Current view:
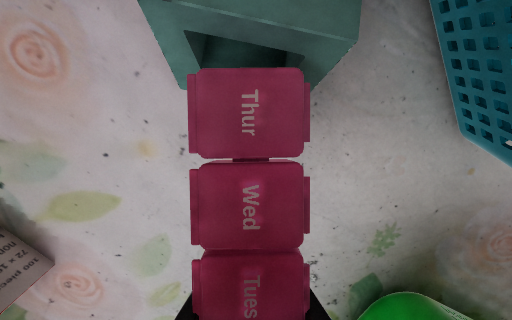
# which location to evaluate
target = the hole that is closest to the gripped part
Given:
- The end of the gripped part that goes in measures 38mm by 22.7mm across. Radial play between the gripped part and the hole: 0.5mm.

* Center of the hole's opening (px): [243, 62]
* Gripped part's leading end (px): [250, 78]
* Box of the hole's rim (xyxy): [183, 31, 304, 84]
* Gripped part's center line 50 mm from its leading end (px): [252, 219]
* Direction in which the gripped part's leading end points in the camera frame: [-0.01, -1.00, -0.05]
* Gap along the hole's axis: 6 mm
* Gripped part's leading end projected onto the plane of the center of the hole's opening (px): [252, 61]
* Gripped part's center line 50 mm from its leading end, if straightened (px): [228, 223]
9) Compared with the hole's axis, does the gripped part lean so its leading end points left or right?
Left
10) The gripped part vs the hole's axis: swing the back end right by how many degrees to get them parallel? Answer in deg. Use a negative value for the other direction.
-10
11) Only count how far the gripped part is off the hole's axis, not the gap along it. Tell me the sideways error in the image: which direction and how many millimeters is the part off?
Right, 3 mm
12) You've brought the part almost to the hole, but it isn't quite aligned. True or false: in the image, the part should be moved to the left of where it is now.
True
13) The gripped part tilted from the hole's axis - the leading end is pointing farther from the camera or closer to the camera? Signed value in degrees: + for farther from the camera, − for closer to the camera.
-9
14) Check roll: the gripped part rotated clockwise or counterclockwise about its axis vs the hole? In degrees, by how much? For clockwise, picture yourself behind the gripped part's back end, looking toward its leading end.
Counterclockwise, 5°
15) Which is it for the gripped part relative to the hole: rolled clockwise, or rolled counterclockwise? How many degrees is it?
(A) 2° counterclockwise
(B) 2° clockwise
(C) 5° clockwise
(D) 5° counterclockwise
D
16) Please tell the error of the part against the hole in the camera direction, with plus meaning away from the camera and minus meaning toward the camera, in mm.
-2 mm
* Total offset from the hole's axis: 4 mm
